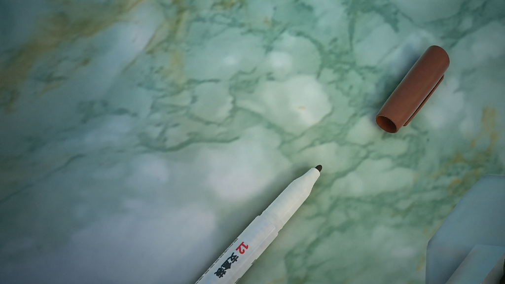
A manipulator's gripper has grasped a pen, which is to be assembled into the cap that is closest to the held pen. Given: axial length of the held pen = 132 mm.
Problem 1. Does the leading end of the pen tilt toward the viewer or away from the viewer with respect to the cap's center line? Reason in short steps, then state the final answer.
If it were straight, the pen would be seen about 67° from end-on
It's seen about 63° from end-on
Its rear end leans 67 - 63 = 4° toward the viewer, so its leading end points away from the viewer
Answer: away
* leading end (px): x=321, y=165
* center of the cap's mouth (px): x=386, y=124
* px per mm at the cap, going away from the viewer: 1.3
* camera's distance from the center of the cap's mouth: 24.2 cm
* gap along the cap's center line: 31.8 mm
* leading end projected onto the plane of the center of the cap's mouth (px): x=366, y=108
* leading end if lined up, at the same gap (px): x=341, y=181
